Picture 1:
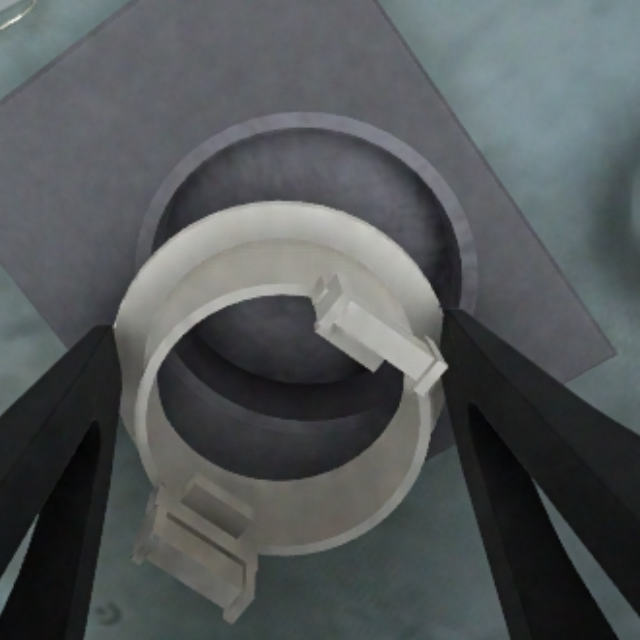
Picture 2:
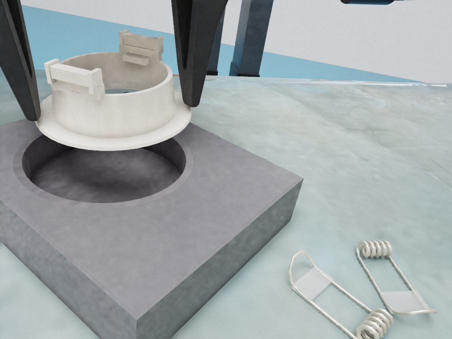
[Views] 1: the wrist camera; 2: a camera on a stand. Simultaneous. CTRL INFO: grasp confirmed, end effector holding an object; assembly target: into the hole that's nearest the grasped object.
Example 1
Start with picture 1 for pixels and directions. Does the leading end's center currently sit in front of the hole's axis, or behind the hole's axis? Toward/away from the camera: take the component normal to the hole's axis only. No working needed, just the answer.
behind
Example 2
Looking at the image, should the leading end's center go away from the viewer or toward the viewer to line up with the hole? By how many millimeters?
9.8 mm toward
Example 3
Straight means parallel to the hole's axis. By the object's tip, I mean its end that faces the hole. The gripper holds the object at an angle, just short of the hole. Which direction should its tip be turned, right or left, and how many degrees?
Right, 4 degrees
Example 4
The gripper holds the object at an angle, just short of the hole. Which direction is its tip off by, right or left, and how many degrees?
Left, 4 degrees
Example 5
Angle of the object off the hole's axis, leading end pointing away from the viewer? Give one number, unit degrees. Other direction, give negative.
2
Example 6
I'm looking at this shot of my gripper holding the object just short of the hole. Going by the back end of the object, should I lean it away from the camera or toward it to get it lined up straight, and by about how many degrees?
Away from the camera, 2°
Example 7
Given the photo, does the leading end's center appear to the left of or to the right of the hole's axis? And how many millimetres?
3.6 mm left
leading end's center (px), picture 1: [279, 362]
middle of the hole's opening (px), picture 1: [302, 280]
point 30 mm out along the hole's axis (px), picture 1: [301, 361]
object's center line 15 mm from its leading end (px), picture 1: [282, 412]
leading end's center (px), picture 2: [117, 112]
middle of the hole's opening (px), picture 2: [109, 154]
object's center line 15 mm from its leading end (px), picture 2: [113, 78]
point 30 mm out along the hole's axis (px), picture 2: [107, 85]
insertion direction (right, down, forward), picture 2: [-0.15, 0.83, 0.54]
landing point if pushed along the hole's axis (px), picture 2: [117, 142]
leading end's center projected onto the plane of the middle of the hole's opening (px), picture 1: [283, 323]
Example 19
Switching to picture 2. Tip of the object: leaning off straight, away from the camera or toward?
Away
